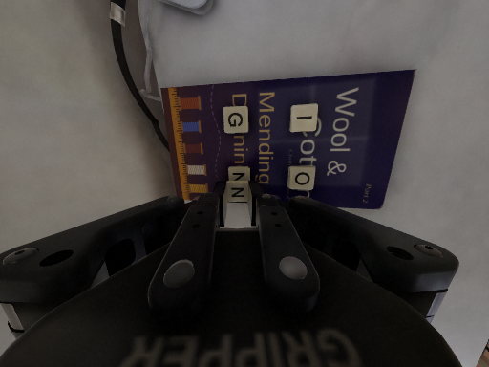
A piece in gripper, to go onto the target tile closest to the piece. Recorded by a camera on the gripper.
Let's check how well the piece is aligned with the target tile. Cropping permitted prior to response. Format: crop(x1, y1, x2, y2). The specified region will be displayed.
crop(170, 150, 270, 250)
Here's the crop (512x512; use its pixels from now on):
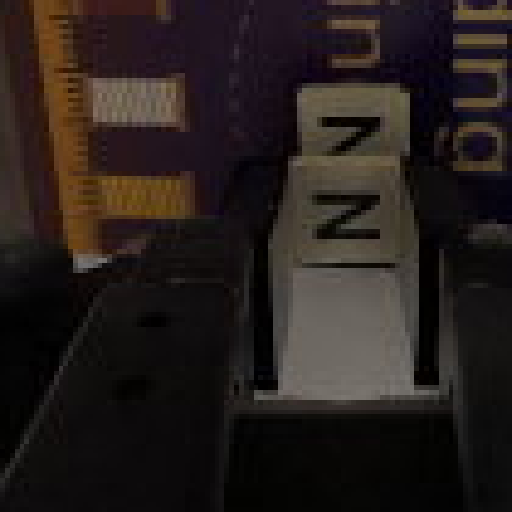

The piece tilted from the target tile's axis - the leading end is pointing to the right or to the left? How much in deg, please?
Unclear from this view: probably between 31° left and 3° right. A closer look or another angle would help.
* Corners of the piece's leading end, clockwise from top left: (289, 154), (403, 154), (400, 251), (292, 252)

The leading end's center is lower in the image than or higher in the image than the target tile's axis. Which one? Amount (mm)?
9.8 mm lower

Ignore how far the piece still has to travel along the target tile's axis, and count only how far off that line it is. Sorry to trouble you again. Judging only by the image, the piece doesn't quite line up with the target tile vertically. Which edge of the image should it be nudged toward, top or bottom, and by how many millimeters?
Top, 9.8 mm

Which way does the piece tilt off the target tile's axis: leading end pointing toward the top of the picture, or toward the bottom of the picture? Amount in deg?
Can't tell exactly from this view: probably between 22° up and 12° down. I'd look again from closer, or from another side.

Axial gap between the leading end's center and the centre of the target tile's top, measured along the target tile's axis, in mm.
Unclear from this far: about 0 to 9 mm. A closer look would help.
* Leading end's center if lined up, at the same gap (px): (345, 150)
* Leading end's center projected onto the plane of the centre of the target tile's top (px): (352, 195)
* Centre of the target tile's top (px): (351, 142)
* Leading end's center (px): (346, 204)
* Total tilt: 15°
